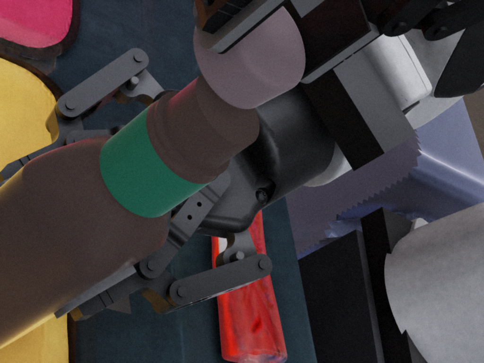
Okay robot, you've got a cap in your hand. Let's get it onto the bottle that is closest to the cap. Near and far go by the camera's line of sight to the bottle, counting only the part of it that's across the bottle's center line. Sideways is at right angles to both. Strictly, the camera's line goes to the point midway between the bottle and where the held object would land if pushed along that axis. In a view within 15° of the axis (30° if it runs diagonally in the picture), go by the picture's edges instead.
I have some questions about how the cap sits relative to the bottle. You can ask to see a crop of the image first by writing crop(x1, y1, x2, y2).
crop(150, 0, 380, 230)
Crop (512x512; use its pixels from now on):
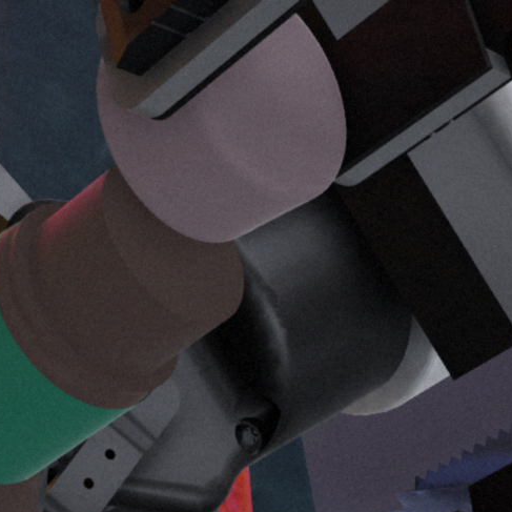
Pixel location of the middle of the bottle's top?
(176, 238)
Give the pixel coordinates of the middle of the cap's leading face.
(183, 133)
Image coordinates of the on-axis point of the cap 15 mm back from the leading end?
(247, 97)
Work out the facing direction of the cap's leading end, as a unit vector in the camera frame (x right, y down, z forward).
[-0.70, 0.28, 0.66]
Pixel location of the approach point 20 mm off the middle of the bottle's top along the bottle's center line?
(259, 175)
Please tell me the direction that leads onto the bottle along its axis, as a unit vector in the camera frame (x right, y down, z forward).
[-0.67, 0.44, 0.59]
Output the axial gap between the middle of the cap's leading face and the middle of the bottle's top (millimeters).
6.9
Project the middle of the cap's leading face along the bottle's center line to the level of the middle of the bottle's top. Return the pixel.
(156, 154)
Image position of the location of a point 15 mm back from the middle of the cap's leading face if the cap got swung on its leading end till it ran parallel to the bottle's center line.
(244, 83)
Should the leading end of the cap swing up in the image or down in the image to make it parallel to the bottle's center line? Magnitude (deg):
8° down
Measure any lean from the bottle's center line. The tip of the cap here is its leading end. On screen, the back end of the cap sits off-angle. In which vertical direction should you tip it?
Up
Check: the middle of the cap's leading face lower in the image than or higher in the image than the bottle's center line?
higher
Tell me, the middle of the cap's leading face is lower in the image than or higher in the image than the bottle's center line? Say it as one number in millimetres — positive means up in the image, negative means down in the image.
13.0
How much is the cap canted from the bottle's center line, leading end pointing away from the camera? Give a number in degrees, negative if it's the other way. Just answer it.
6
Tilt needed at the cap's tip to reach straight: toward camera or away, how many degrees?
Toward, 6°
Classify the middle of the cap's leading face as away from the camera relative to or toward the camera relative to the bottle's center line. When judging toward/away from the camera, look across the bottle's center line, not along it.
away
